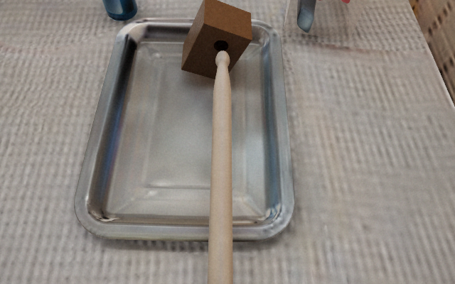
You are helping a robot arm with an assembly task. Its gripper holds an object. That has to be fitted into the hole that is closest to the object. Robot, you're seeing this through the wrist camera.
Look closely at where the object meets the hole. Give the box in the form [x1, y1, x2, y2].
[160, 0, 260, 100]
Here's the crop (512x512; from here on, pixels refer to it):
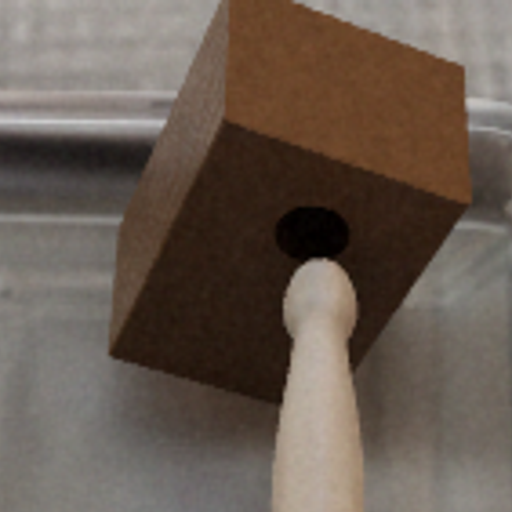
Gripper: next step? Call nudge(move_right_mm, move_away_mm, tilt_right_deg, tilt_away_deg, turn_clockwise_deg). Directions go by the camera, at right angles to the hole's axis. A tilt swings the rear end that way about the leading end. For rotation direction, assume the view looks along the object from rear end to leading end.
nudge(-1.7, -0.3, 0, 6, 0)
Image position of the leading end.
(320, 269)
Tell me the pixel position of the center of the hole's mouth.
(312, 234)
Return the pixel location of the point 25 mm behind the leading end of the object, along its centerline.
(319, 363)
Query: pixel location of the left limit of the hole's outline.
(273, 234)
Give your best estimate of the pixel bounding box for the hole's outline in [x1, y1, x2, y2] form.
[273, 206, 350, 262]
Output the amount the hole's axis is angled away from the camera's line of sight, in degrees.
45
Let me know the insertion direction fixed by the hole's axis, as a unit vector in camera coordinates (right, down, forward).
[0.00, -0.88, 0.47]
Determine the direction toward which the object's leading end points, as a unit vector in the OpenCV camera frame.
[0.00, -0.83, 0.56]
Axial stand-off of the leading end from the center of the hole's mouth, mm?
8.5 mm
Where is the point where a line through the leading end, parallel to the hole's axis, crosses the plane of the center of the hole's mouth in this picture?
(321, 236)
